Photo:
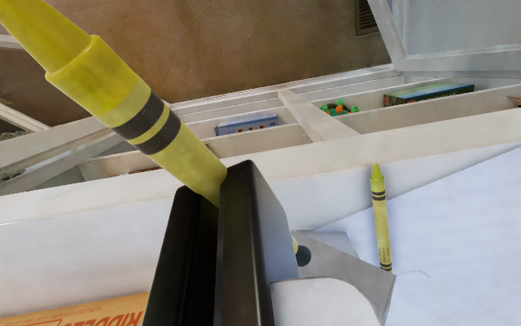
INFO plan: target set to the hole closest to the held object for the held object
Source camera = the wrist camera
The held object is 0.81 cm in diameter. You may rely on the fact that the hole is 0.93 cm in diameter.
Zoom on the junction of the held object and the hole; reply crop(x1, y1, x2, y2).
crop(230, 210, 330, 310)
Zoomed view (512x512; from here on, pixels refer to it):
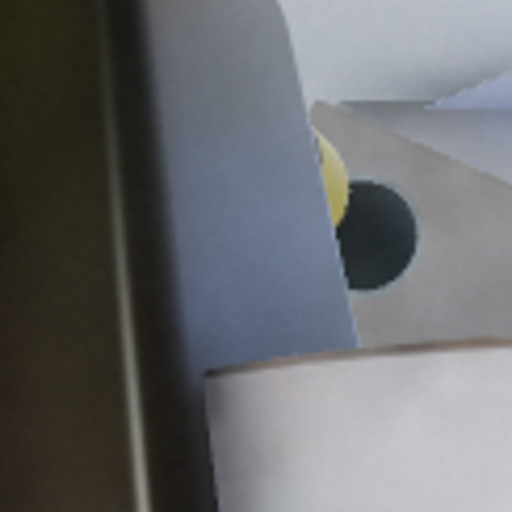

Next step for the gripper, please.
Tilt the held object's back end 10.0° to the right and 8.3° further from the camera, pivoting on its leading end. Move the held object 3 mm to the right and 3 mm further from the camera. Then guide it straight in.

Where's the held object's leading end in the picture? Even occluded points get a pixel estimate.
(296, 191)

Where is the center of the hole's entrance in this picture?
(360, 234)

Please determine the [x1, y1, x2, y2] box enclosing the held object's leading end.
[243, 135, 351, 251]

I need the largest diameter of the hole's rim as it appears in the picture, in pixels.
114 px

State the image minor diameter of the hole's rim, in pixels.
109 px

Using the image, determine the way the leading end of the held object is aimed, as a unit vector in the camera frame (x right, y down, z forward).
[0.40, 0.53, 0.75]

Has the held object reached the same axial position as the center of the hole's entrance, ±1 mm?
no

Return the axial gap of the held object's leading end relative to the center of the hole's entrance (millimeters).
15 mm

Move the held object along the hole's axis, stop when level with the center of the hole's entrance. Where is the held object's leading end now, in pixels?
(335, 283)

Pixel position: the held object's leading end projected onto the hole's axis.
(324, 140)
